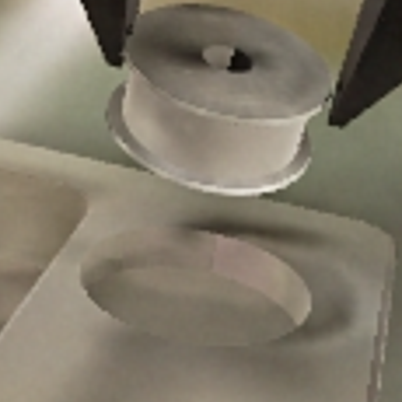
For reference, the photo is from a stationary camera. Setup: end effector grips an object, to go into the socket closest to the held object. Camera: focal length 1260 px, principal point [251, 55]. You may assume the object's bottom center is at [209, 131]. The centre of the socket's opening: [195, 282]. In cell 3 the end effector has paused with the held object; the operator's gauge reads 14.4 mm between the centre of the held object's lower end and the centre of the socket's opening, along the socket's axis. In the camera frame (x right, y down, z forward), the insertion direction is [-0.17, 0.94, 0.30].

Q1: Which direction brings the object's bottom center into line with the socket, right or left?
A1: right

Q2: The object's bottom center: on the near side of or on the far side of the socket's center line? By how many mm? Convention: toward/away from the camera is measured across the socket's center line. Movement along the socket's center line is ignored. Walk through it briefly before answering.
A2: Bottom at [209, 131], socket at [195, 282]
Gap along the axis ≈ 14.4 mm
Pushed straight in, it lands at [190, 235]
Its miss has a component of 44.8 px to the far side
Scale that way ≈ 3.78 px/mm
Offset = 44.8 / 3.78 = 11.9 mm
Answer: far side, 11.9 mm

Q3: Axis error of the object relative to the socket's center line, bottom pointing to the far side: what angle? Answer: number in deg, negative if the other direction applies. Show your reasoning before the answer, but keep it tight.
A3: Bottom at [209, 131]
10 mm back along its center line: [227, 62]
If it were straight, that would be at [222, 54]
The difference has a component of 5.1 px to the near side
At about 2.58 px/mm, that's 5.1 / 2.58 = 2.0 mm
Its upper end leans asin(2.0 / 10) = 12° that way, so its bottom points to the far side
Answer: +12

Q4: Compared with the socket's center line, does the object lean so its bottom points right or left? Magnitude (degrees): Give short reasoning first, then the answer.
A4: Bottom at [209, 131]
10 mm back along its center line: [227, 62]
If it were straight, that would be at [222, 54]
The difference has a component of 6.9 px right
At about 8.36 px/mm, that's 6.9 / 8.36 = 0.8 mm
Its upper end leans asin(0.8 / 10) = 5° that way, so its bottom points left
Answer: left, 5°

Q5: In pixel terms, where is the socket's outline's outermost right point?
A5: [311, 302]

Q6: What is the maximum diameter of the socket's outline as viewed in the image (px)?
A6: 236 px

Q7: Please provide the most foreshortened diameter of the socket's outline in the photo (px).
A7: 113 px

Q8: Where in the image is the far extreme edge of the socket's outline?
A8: [203, 230]

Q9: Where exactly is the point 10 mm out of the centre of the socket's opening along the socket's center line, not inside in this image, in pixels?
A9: [208, 205]

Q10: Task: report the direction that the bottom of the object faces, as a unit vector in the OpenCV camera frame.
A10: [-0.24, 0.84, 0.48]
